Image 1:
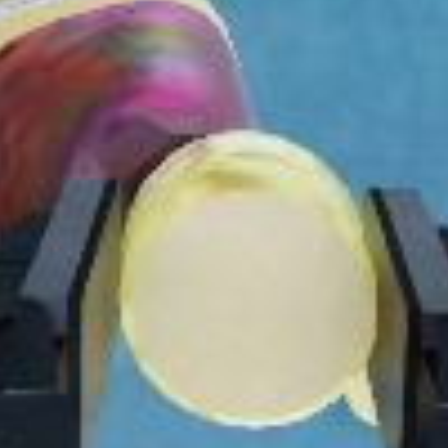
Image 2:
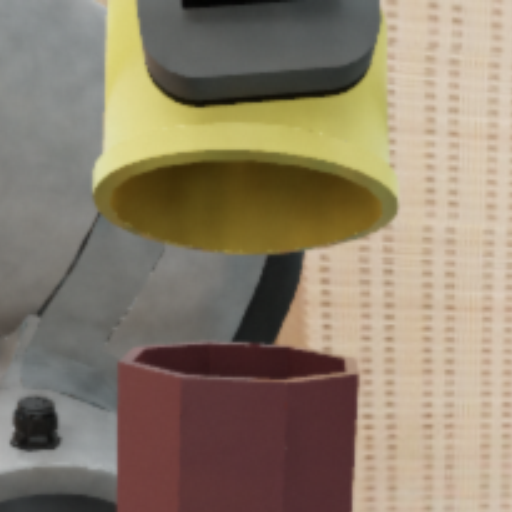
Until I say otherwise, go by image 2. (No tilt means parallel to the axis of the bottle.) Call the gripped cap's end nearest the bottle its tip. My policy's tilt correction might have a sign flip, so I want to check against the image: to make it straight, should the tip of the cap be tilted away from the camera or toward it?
The tip should be tilted away from the camera.
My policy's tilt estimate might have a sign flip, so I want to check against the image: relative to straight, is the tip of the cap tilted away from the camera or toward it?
The tip is tilted toward the camera.
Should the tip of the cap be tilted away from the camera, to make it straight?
Yes
